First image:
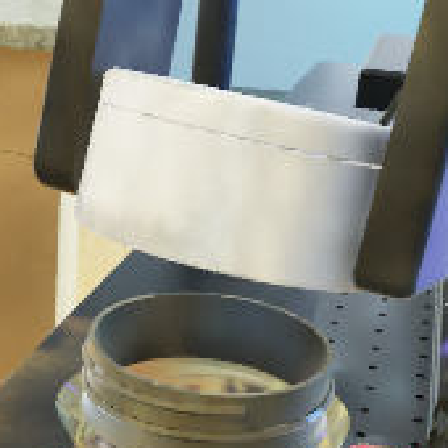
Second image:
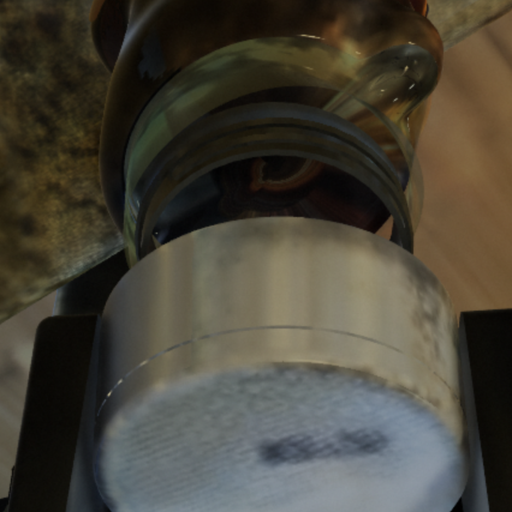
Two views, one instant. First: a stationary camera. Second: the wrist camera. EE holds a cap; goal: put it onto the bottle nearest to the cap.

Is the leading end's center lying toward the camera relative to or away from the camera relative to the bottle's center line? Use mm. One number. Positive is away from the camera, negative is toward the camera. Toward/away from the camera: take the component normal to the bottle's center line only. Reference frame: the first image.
+1.4

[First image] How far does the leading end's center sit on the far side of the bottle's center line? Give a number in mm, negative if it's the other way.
+1.4

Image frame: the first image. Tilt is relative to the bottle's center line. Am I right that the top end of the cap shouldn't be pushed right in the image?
Yes

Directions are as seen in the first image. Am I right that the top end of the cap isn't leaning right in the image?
No

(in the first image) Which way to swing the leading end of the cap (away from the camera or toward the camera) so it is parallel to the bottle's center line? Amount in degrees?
11 degrees away
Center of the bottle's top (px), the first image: (211, 338)
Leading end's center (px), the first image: (227, 247)
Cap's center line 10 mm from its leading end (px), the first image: (245, 171)
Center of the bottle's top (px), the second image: (274, 266)
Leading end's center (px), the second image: (278, 340)
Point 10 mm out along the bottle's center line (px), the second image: (277, 315)
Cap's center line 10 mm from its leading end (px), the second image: (279, 410)
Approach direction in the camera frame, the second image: [0.00, -0.53, 0.85]
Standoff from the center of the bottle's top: 12.7 mm
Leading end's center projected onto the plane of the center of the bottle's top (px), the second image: (274, 277)
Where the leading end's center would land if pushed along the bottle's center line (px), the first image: (217, 335)
